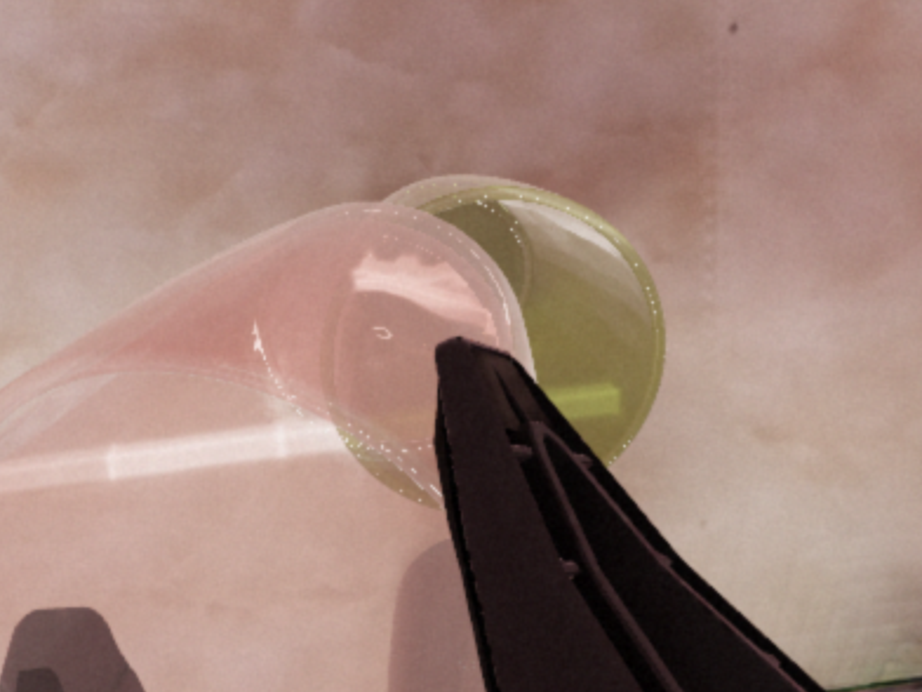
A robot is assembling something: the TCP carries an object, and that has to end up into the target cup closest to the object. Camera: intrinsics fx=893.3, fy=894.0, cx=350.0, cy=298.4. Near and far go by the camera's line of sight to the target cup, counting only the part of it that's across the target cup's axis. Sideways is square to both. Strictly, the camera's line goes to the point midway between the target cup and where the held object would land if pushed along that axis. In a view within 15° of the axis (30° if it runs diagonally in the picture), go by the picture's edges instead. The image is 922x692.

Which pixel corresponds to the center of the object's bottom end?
(382, 335)
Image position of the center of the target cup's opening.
(494, 361)
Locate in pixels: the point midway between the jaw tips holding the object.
(233, 512)
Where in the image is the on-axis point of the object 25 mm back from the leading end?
(350, 392)
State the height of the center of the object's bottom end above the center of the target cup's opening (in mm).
16.2 mm
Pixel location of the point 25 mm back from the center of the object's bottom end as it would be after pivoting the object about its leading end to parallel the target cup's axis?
(392, 377)
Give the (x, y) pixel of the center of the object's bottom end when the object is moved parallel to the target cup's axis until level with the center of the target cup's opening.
(376, 313)
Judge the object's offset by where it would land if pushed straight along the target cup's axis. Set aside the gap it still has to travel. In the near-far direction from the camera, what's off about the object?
It's too near the camera.
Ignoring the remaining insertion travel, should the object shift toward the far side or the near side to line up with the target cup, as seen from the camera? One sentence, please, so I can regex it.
It should shift toward the far side.
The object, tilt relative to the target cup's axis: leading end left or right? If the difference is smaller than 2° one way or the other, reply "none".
Right
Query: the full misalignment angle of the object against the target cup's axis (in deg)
20°
